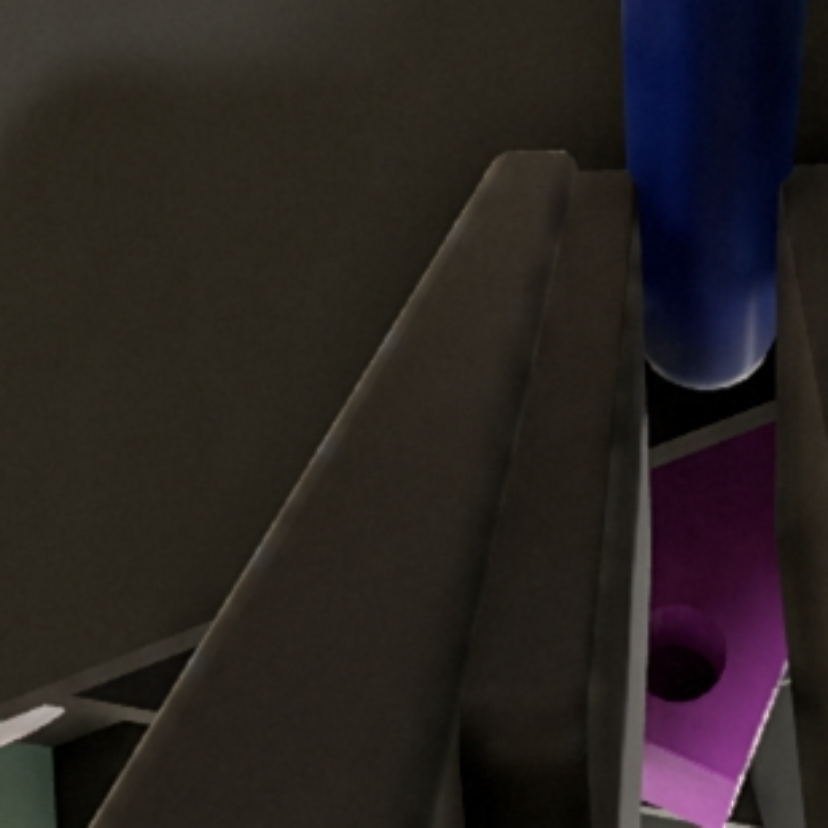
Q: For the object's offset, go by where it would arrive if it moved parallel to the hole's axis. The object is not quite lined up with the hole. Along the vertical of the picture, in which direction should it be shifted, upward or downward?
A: Upward
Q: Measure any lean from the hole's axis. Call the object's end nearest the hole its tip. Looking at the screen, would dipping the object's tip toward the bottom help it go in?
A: No
